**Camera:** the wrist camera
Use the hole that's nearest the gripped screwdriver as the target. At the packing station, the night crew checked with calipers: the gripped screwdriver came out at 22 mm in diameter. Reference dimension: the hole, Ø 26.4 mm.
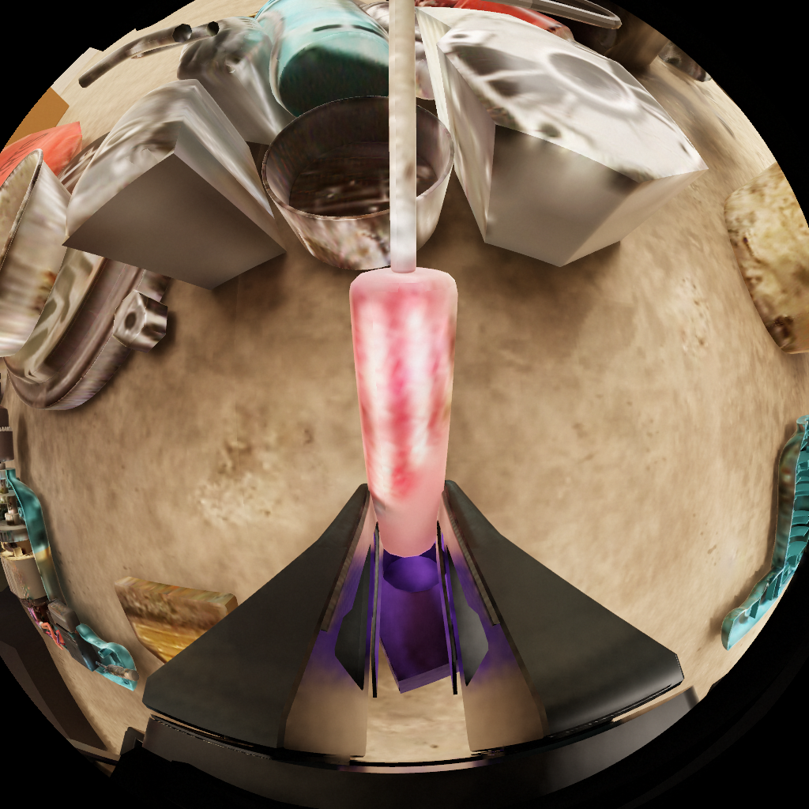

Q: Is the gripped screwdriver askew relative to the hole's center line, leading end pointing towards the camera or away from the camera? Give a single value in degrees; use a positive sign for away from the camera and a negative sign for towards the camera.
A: 4
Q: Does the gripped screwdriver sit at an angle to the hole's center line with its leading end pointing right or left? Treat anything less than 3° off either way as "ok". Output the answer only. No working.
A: ok
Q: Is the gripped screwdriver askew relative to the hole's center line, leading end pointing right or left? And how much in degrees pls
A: 1° left
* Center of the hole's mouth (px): (413, 563)
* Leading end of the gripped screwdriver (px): (406, 534)
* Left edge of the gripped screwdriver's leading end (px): (376, 534)
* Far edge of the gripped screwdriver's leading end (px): (406, 511)
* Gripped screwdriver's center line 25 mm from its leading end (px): (406, 485)
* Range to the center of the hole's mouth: 13.0 cm
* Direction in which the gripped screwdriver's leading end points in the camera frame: [0.01, 0.84, 0.54]
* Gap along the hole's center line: 18.3 mm
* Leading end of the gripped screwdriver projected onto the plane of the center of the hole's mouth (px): (407, 563)
